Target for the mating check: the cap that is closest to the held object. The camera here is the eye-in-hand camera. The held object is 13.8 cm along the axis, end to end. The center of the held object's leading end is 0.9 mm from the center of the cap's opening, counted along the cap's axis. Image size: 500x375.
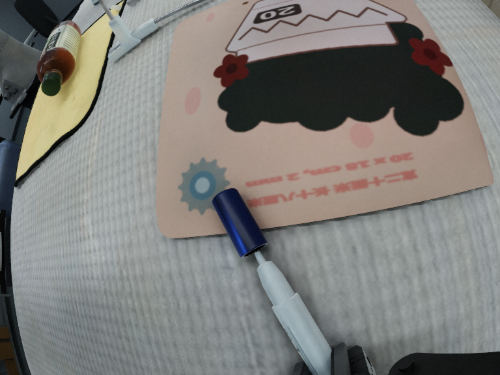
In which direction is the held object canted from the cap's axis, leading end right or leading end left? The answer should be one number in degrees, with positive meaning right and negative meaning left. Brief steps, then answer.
Leading end at (256, 252)
50 mm back along its center line: (309, 341)
If it were straight, that would be at (309, 340)
The difference has a component of 0.3 px left
At about 2.17 px/mm, that's 0.3 / 2.17 = 0.1 mm
Its tail end leans asin(0.1 / 50) = 0° that way
=> 0
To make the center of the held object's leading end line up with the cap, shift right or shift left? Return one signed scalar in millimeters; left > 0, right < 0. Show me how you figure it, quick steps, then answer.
Leading end at (256, 252), cap at (254, 250)
Gap along the axis ≈ 0.9 mm
Pushed straight in, it lands at (255, 250)
Its miss has a component of 1.0 px right
Scale that way ≈ 2.14 px/mm
Offset = 1.0 / 2.14 = 0.5 mm
=> 0.5
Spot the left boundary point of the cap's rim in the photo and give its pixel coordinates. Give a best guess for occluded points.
(243, 256)
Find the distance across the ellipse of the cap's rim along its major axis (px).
25
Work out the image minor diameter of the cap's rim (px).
3
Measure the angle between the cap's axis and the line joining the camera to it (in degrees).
83
